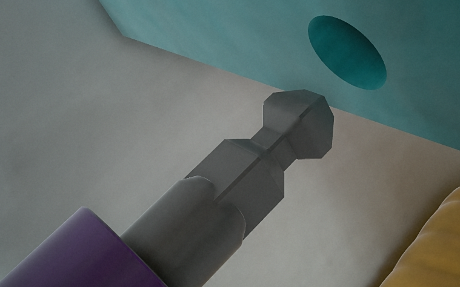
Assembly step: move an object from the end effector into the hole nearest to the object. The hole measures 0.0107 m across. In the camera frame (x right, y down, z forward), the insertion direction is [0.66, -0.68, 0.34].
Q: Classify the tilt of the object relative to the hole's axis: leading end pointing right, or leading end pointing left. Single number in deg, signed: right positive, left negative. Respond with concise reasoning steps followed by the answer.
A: Leading end at x=320, y=101
20 mm back along its center line: x=186, y=235
If it were straight, that would be at x=192, y=240
The difference has a component of 7.8 px left
At about 10.32 px/mm, that's 7.8 / 10.32 = 0.8 mm
Its tail end leans asin(0.8 / 20) = 2° that way, so its leading end points right
Answer: 2

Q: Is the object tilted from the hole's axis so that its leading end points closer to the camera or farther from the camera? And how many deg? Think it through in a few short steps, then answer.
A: Leading end at x=320, y=101
20 mm back along its center line: x=186, y=235
If it were straight, that would be at x=192, y=240
The difference has a component of 0.8 px farther from the camera
At about 1.51 px/mm, that's 0.8 / 1.51 = 0.5 mm
Its tail end leans asin(0.5 / 20) = 1° that way, so its leading end points closer to the camera
Answer: 1 deg closer

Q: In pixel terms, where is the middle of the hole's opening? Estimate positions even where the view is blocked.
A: x=346, y=53

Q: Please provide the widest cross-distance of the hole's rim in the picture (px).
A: 97

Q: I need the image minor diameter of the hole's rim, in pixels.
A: 48

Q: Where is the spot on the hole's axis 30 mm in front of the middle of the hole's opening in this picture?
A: x=154, y=258

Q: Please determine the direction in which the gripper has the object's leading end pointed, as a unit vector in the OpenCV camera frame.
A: [0.69, -0.66, 0.31]

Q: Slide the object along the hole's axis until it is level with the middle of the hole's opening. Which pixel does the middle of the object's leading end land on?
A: x=355, y=63

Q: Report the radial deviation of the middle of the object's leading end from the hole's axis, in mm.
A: 1.5
